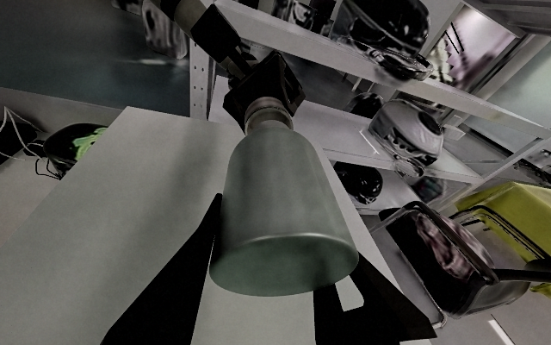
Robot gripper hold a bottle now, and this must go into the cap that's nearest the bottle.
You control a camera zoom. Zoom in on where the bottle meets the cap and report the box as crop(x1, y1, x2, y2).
crop(140, 40, 390, 290)
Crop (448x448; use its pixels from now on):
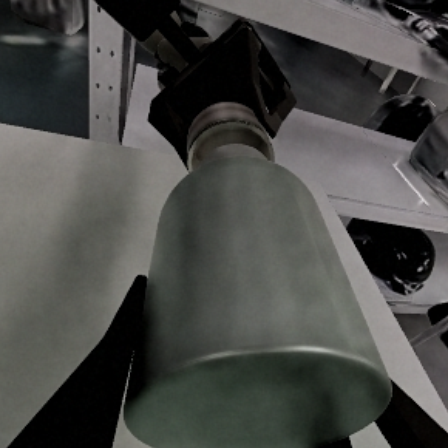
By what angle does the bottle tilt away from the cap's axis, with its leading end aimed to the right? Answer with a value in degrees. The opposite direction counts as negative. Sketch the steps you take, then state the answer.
Leading end at (234, 179)
50 mm back along its center line: (240, 239)
If it were straight, that would be at (246, 243)
The difference has a component of 4.9 px to the left
At about 2.26 px/mm, that's 4.9 / 2.26 = 2.2 mm
Its tail end leans asin(2.2 / 50) = 3° that way, so its leading end points to the right
=> 3
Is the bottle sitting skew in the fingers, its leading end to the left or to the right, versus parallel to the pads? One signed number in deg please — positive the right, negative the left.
1
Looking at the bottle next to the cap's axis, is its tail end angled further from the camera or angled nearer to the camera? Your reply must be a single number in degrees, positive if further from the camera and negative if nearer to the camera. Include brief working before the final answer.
If it were straight, the bottle would be seen about 35° from end-on
It's seen about 31° from end-on
Its tail end leans 35 - 31 = 4° nearer to the camera, so its leading end points further from the camera
=> -4
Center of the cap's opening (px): (231, 163)
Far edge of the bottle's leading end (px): (240, 209)
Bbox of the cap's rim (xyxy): [191, 125, 270, 196]
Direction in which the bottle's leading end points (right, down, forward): [-0.07, -0.66, 0.75]
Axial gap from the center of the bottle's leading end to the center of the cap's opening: 16.3 mm
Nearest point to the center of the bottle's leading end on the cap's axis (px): (234, 179)
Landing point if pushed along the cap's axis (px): (231, 163)
